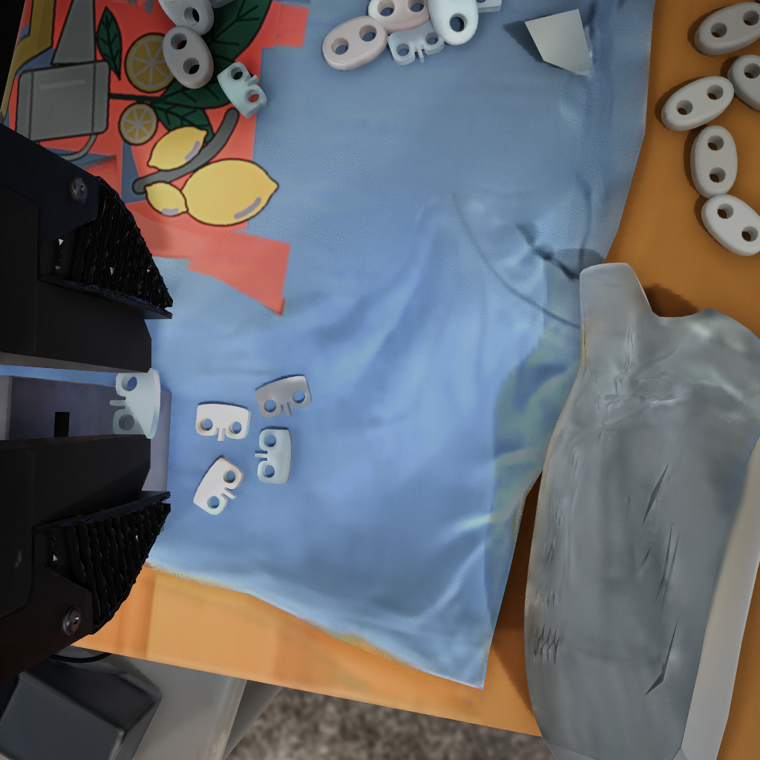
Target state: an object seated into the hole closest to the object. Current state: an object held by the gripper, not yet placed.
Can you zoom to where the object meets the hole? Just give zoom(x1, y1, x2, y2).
zoom(0, 280, 310, 590)
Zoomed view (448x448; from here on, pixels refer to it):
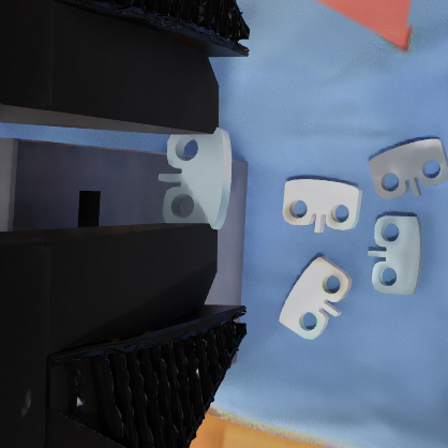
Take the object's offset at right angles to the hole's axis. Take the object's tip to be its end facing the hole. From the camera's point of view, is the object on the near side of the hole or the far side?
The far side.
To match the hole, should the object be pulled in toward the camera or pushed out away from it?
Pulled in
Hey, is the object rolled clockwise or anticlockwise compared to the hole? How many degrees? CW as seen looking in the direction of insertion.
Clockwise, 6 degrees
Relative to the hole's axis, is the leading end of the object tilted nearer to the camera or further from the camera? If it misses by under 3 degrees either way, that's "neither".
neither
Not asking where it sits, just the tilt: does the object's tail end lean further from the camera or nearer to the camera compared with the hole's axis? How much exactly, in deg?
Nearer, 1 degree
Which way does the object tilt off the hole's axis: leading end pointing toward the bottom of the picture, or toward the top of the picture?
Down
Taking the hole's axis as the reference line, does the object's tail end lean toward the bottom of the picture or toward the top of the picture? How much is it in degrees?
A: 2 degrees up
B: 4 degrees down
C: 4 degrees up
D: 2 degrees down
A
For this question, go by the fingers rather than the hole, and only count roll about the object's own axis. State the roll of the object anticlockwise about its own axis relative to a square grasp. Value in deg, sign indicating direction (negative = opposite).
-7
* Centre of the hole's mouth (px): (86, 251)
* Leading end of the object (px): (162, 178)
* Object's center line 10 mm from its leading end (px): (215, 178)
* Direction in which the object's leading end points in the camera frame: [-0.99, 0.00, 0.16]
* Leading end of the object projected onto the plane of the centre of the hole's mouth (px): (101, 175)
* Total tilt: 2 degrees
